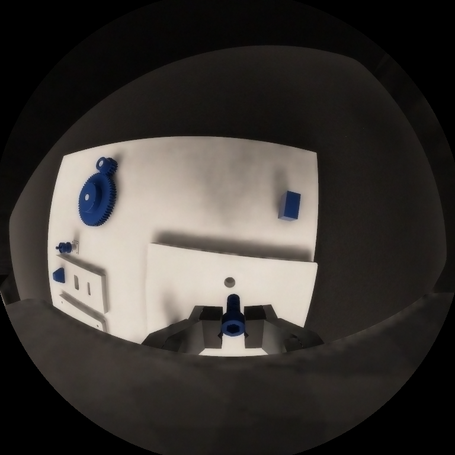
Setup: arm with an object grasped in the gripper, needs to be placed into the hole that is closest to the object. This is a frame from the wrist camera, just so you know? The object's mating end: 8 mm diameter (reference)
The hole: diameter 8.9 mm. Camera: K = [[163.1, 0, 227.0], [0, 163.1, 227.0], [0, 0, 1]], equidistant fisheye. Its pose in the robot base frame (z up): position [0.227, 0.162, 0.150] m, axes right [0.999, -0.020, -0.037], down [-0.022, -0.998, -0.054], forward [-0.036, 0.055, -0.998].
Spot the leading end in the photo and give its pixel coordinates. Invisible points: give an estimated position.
(233, 298)
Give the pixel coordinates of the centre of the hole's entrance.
(229, 282)
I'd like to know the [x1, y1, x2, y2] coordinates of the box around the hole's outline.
[224, 277, 235, 287]
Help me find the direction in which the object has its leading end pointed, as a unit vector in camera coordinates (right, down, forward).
[0.03, -0.17, 0.99]
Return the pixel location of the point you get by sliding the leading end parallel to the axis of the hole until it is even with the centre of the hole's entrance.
(233, 285)
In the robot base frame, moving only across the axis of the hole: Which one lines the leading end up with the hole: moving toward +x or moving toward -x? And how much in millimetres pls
-x, 3.0 mm
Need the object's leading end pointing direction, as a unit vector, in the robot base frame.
[0.00, 0.22, -0.98]
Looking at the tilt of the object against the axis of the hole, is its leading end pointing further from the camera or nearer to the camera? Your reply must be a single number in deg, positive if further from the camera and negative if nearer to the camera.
-13
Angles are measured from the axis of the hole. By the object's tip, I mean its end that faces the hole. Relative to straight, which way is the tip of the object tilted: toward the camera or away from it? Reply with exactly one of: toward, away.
toward
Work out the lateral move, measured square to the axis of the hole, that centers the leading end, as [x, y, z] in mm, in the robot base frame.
[-3.0, 2.7, 0.0]
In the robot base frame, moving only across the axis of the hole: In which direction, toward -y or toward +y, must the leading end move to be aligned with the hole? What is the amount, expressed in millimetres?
+y, 2.7 mm
